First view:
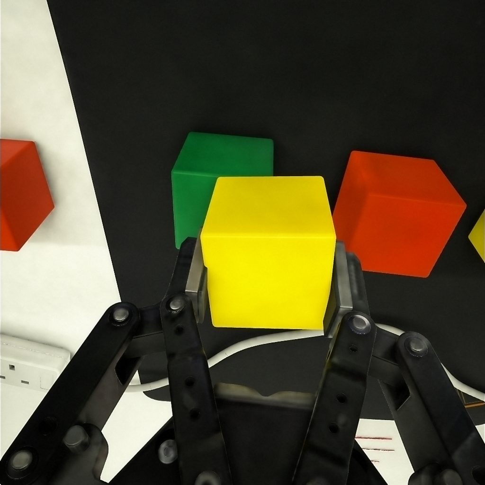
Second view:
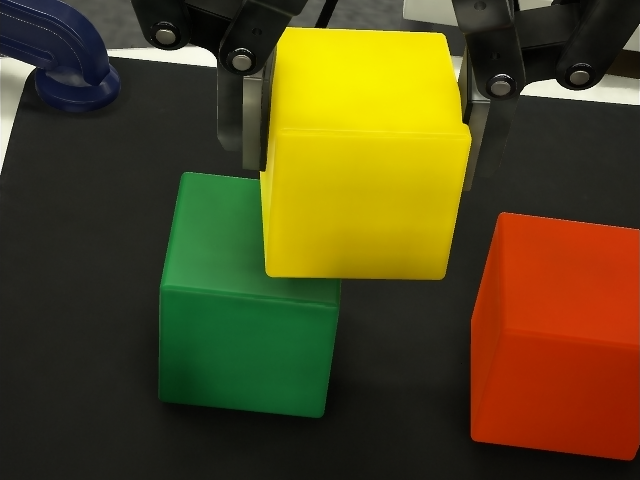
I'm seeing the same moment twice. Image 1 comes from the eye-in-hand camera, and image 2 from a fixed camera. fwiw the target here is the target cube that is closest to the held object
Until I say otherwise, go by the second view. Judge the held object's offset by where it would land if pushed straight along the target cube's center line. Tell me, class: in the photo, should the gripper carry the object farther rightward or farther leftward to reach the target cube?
It should carry it farther leftward.
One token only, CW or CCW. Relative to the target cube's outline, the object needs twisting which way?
CW
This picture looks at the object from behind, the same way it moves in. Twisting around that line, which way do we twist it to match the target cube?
Clockwise.
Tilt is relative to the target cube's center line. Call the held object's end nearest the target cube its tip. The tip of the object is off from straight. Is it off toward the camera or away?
toward
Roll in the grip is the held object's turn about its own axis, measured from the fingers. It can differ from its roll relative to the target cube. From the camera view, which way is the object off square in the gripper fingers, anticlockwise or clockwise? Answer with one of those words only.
anticlockwise
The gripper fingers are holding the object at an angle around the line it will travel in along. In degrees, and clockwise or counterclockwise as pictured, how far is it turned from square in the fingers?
6.6 degrees, counterclockwise
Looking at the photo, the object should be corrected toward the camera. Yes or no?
Yes
